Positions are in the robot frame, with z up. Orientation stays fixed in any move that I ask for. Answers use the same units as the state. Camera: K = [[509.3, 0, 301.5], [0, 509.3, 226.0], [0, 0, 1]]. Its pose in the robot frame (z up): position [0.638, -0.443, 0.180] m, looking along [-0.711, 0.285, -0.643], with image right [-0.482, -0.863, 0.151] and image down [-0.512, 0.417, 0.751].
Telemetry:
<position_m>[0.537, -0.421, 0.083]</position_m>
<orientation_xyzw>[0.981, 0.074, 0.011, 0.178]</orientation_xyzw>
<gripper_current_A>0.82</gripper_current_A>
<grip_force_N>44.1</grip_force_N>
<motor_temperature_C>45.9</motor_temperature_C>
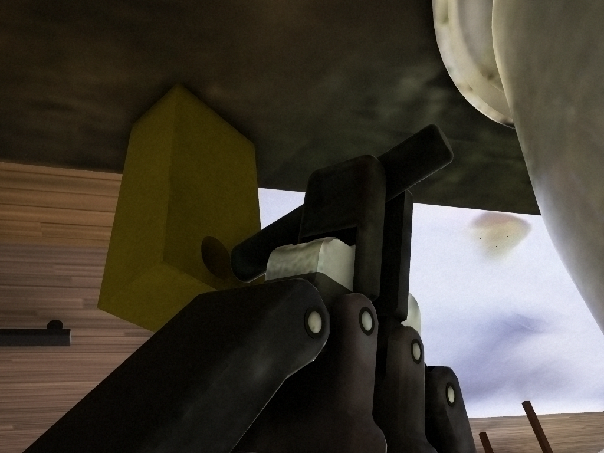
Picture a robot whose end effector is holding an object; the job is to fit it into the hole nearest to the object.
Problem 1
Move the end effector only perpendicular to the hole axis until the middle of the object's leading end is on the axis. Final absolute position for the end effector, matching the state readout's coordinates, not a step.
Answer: [0.541, -0.420, 0.079]

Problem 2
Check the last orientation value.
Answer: [0.981, 0.074, 0.011, 0.178]

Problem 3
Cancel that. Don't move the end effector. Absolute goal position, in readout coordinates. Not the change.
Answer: [0.537, -0.421, 0.083]
